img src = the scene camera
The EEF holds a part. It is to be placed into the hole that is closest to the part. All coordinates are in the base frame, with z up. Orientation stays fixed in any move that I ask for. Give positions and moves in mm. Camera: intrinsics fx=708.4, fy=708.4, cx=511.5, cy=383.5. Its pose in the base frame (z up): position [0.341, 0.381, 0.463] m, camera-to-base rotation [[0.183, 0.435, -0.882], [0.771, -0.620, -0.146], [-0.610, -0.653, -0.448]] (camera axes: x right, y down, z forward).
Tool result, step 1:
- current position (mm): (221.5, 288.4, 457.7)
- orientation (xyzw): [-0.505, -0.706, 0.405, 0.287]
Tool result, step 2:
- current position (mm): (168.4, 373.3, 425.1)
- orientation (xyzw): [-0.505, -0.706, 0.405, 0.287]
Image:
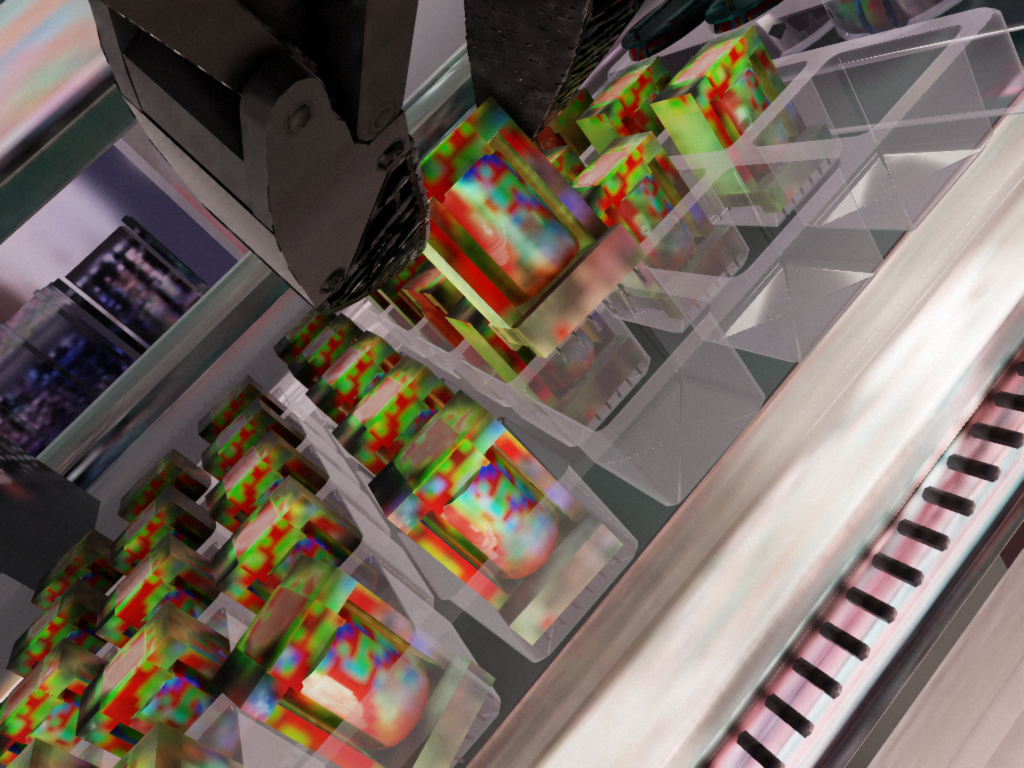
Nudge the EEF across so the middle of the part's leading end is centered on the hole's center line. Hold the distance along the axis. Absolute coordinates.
(168.4, 372.8, 425.1)
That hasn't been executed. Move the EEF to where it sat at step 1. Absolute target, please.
(221.5, 288.4, 457.7)
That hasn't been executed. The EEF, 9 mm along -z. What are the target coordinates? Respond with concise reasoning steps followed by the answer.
Now at (168.4, 373.3, 425.1)
Move by (0.0, 0.0, -9.0)
x: 168.4 + 0.0 = 168.4
y: 373.3 + 0.0 = 373.3
z: 425.1 - 9.0 = 416.1
=> (168.4, 373.3, 416.1)
